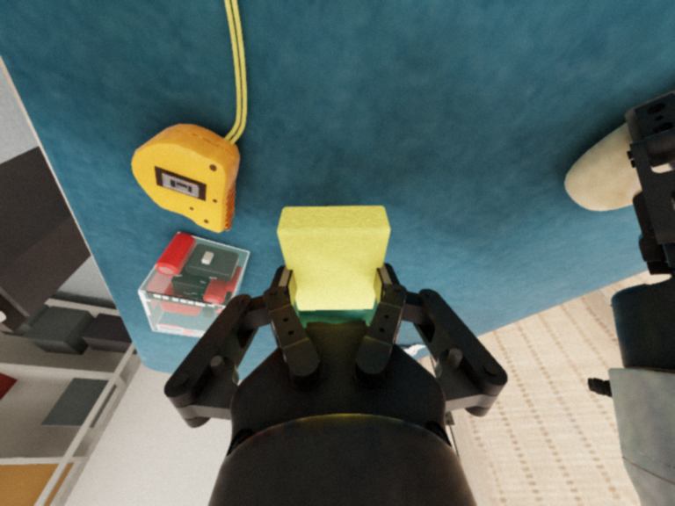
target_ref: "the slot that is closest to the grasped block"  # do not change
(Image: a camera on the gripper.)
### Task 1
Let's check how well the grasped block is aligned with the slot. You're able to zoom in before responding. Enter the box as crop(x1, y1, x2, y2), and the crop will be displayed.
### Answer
crop(170, 180, 390, 400)
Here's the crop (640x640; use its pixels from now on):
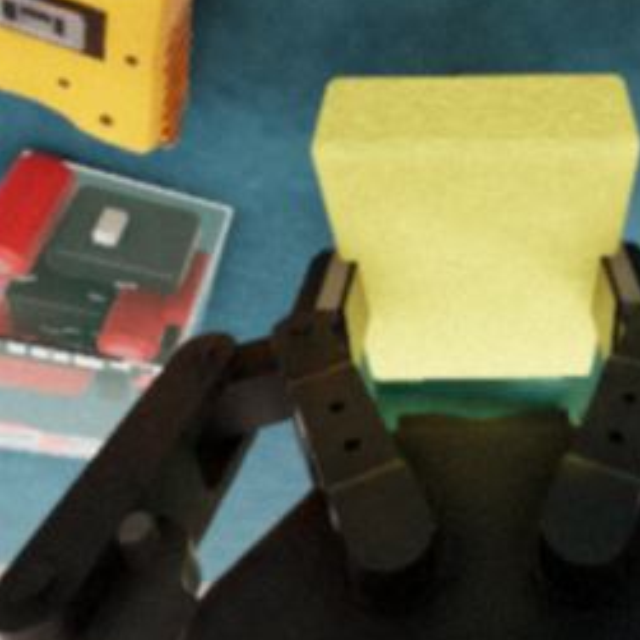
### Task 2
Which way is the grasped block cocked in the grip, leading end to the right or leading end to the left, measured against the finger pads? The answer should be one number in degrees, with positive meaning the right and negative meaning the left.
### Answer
0
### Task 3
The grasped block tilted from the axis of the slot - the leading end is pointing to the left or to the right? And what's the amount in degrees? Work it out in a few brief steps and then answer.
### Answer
Leading end at (481, 344)
50 mm back along its center line: (479, 247)
If it were straight, that would be at (509, 252)
The difference has a component of 30.1 px to the left
At about 3.63 px/mm, that's 30.1 / 3.63 = 8.3 mm
Its back end leans asin(8.3 / 50) = 10° that way, so its leading end points to the right
So: 10° right
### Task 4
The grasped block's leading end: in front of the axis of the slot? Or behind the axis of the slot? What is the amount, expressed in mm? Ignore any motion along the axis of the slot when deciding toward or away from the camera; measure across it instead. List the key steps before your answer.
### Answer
Leading end at (481, 344), slot at (476, 411)
Gap along the axis ≈ 25.0 mm
Pushed straight in, it lands at (470, 380)
Its miss has a component of 28.2 px away from the viewer
Scale that way ≈ 2.61 px/mm
Offset = 28.2 / 2.61 = 10.8 mm
So: 10.8 mm behind
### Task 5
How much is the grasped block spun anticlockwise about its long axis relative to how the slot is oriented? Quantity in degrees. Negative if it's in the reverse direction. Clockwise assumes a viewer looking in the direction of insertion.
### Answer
0
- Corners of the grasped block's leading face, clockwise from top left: (380, 313), (580, 310), (590, 378), (372, 382)
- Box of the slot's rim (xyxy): [367, 367, 580, 458]
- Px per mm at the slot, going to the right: 2.9
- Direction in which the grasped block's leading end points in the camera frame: [0.00, 0.69, 0.73]
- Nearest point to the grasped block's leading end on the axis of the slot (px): (487, 378)
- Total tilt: 10°
